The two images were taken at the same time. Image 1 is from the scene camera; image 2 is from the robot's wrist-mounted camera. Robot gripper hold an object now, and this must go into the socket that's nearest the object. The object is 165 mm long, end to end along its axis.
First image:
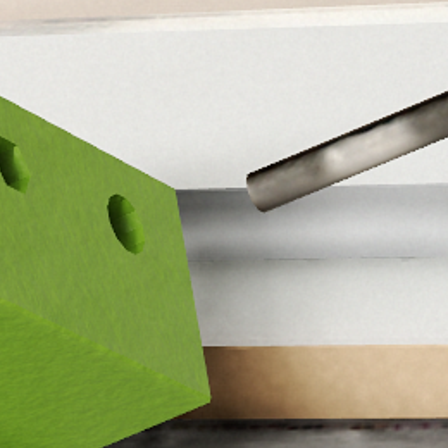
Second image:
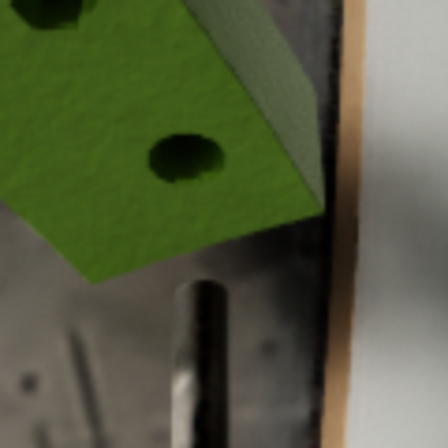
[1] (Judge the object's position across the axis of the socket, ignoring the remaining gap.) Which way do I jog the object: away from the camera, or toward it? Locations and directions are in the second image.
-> toward

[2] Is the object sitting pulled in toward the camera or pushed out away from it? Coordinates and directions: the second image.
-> Pushed out away from the camera, 6.2 mm.

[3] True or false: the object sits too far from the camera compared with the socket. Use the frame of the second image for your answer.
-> True

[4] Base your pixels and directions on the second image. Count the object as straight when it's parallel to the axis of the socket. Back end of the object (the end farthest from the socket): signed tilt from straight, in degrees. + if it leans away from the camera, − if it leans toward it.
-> 2°

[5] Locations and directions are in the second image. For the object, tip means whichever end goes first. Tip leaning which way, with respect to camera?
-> Toward the camera.

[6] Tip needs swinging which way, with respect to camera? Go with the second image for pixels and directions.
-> Away from the camera.

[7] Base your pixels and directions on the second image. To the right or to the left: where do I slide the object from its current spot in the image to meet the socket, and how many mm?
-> To the left, 2.5 mm

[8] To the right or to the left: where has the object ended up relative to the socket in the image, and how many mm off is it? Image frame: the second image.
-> To the right, 2.5 mm

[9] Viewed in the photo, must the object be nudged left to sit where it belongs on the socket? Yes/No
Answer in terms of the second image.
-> Yes
